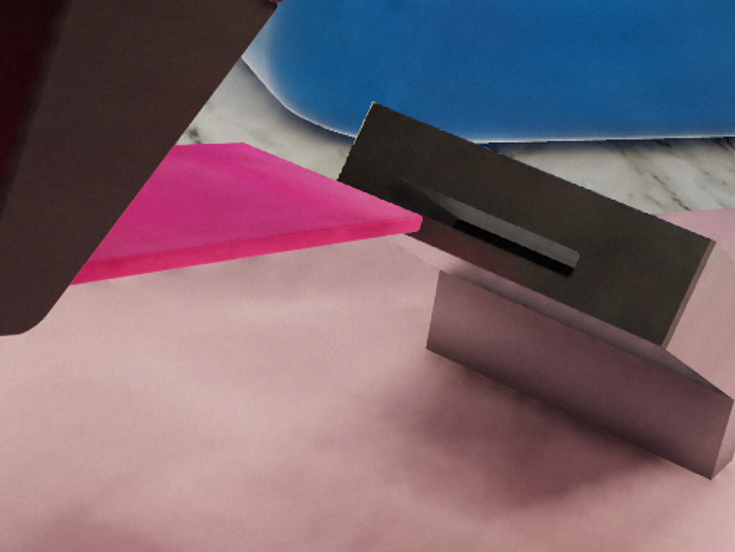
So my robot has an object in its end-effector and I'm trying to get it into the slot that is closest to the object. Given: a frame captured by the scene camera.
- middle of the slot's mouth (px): (480, 225)
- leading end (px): (330, 185)
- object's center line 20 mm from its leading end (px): (254, 192)
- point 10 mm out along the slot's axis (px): (454, 206)
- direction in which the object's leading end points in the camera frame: [0.37, -0.17, 0.91]
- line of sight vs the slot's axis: 25 degrees
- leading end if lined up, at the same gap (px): (447, 201)
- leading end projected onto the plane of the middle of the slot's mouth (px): (368, 210)

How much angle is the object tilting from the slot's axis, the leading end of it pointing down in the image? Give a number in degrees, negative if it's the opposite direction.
-17

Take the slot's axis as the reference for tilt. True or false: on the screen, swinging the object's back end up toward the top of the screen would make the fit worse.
False

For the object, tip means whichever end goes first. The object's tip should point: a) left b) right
a

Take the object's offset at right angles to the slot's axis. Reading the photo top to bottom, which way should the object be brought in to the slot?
Toward the bottom
